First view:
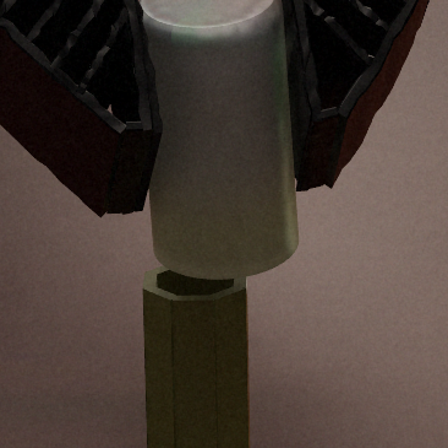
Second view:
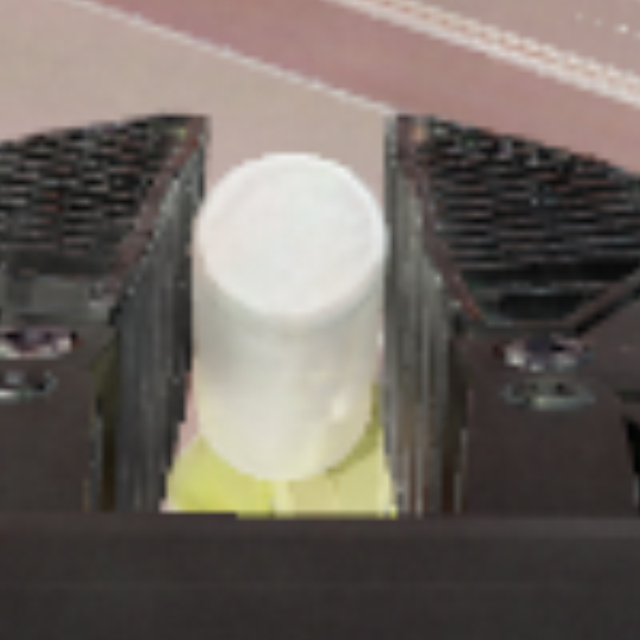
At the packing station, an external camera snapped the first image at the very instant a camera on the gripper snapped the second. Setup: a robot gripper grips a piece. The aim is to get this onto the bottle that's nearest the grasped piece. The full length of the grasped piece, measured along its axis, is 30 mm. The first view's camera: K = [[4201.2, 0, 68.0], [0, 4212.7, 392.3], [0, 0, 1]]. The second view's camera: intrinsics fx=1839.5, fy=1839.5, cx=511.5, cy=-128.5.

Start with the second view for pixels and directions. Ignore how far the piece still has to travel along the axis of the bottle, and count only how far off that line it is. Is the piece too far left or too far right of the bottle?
left

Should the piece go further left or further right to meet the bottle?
right

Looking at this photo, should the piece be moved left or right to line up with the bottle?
It should be moved right.

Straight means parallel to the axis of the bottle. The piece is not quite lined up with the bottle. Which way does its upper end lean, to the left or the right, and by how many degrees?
To the right, 4.7°

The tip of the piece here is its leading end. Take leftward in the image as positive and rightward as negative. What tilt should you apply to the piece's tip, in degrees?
-4.7°

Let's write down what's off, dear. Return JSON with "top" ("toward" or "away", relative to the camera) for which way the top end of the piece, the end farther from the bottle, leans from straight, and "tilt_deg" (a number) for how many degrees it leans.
{"top": "away", "tilt_deg": 5.4}

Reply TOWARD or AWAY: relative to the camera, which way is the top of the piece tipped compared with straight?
AWAY

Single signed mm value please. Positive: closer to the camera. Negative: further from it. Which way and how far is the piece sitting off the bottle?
-0.8

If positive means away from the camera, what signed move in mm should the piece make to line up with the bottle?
-0.8 mm
